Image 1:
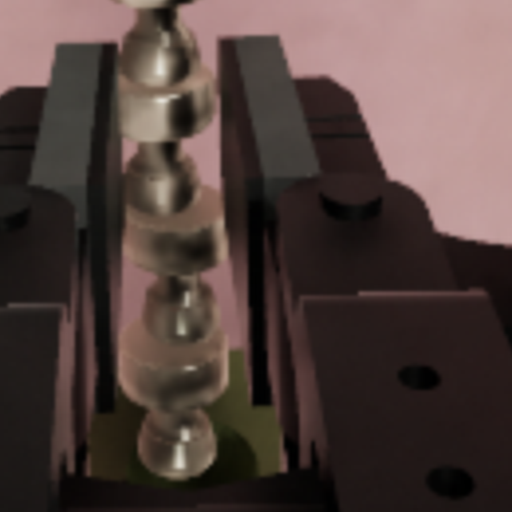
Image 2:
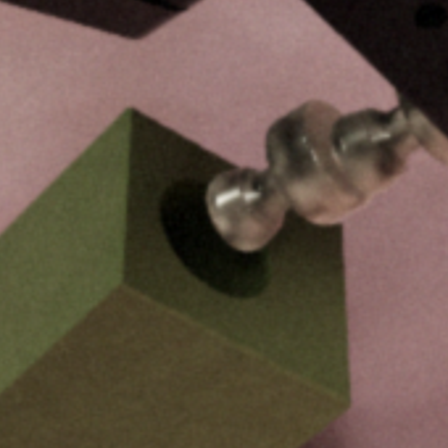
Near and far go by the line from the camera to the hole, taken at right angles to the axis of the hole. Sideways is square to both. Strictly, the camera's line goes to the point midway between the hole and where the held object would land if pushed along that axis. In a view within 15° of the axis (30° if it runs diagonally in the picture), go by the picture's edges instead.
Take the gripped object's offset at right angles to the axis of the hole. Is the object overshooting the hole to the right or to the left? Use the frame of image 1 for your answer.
left
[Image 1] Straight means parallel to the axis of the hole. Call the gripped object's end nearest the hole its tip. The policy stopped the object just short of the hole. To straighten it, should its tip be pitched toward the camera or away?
Its tip should be pitched away from the camera.
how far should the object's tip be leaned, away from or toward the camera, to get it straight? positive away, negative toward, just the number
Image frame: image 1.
+12°
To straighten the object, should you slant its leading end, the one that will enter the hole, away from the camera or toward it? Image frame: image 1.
away
